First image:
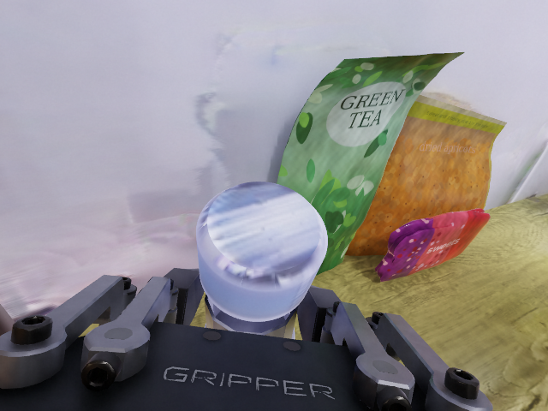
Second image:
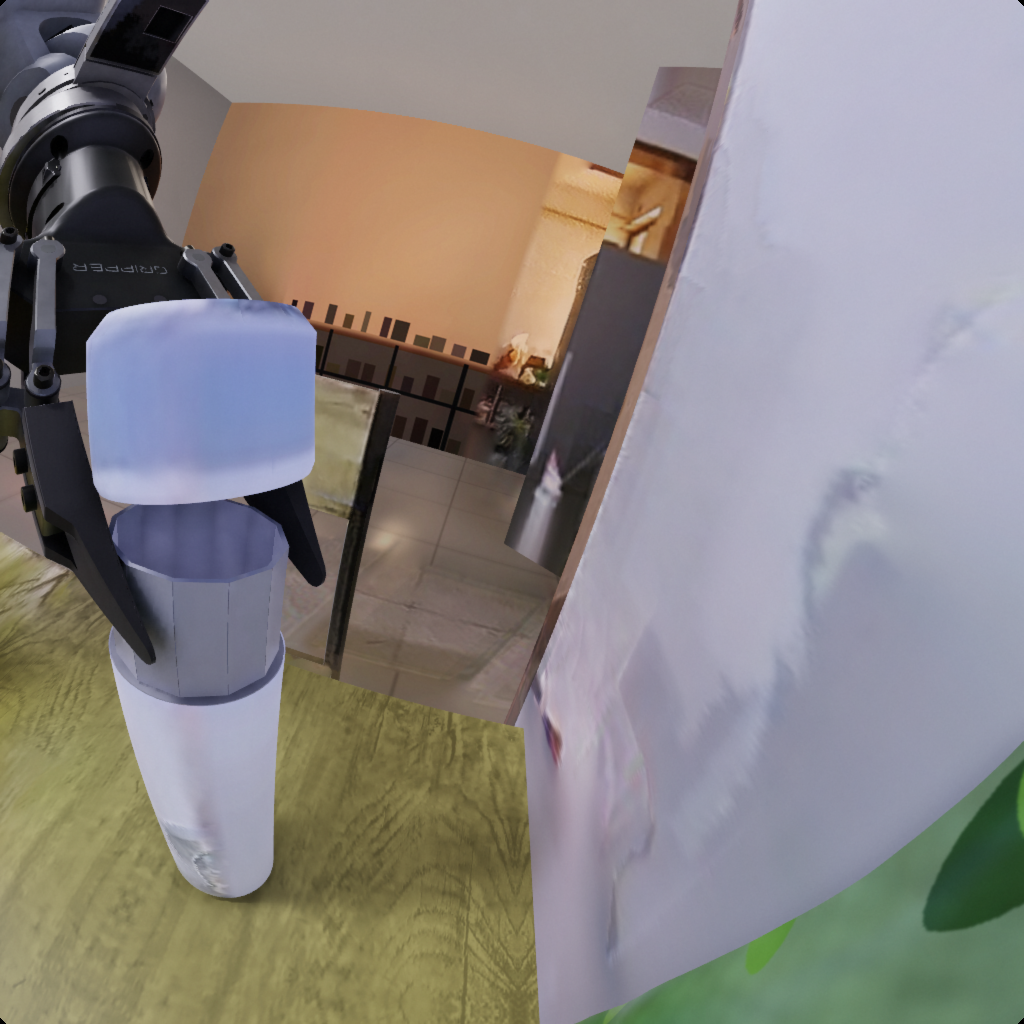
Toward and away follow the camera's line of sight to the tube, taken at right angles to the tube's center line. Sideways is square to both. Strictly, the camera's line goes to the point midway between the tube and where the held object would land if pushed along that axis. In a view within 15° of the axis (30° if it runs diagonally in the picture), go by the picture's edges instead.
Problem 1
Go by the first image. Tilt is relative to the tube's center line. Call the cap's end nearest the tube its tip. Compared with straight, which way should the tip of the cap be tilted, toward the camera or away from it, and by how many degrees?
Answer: Toward the camera, 13°
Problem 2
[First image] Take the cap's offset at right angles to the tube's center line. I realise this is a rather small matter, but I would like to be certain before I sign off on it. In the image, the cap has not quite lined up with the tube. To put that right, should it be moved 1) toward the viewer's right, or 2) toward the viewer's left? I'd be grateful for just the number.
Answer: 2
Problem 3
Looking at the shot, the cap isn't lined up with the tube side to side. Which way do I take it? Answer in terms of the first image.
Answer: Left
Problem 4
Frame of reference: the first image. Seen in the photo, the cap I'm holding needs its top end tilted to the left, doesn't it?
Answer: Yes
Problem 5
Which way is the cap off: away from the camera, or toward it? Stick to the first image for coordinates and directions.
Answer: away
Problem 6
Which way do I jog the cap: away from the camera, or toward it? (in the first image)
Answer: toward
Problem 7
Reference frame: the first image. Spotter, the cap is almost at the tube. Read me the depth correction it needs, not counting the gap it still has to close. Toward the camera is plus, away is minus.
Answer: +2.1 mm
